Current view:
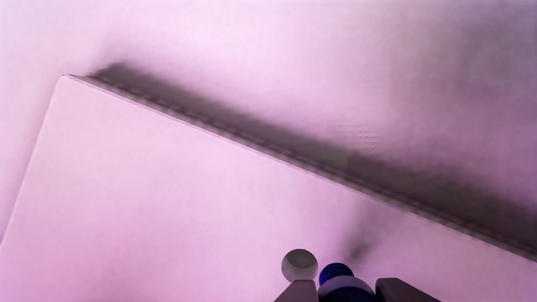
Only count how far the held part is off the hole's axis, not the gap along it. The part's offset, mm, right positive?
9 mm
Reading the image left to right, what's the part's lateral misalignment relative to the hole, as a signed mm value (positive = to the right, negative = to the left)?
+9 mm
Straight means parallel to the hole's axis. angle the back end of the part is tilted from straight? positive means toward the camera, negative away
+2.3°
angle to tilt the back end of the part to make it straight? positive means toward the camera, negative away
-2.3°
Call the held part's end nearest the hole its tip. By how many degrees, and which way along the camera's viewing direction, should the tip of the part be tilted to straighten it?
2.3° toward the camera
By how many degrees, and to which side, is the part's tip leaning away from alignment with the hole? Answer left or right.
3.0 degrees, left
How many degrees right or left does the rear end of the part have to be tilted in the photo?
3.0° left.
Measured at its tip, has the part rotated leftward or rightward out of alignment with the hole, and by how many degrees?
Leftward, 3.0°
